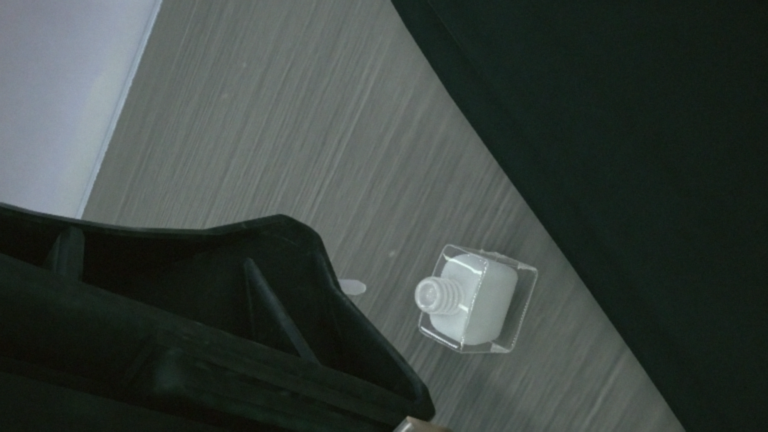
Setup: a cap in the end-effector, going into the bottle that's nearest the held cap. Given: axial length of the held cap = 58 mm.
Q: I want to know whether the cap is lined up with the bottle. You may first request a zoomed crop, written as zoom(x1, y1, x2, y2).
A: zoom(310, 220, 440, 350)
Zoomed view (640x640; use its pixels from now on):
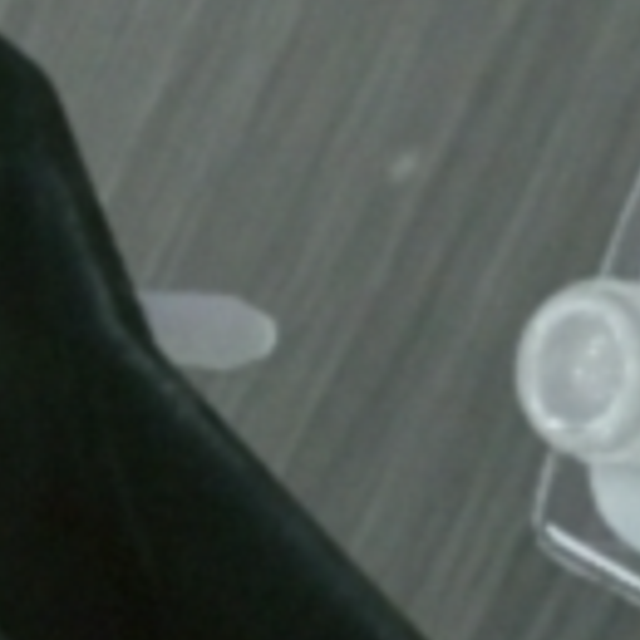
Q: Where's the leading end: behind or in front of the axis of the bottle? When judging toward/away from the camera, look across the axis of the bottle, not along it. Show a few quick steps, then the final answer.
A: Leading end at (262, 335), bottle at (573, 368)
Gap along the axis ≈ 25.2 mm
Pushed straight in, it lands at (537, 362)
Its miss has a component of 36.7 px away from the viewer
Scale that way ≈ 11.88 px/mm
Offset = 36.7 / 11.88 = 3.1 mm
Final answer: Behind
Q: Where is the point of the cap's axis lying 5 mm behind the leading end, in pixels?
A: (206, 330)
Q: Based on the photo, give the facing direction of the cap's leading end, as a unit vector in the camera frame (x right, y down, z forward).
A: [0.64, 0.14, 0.76]
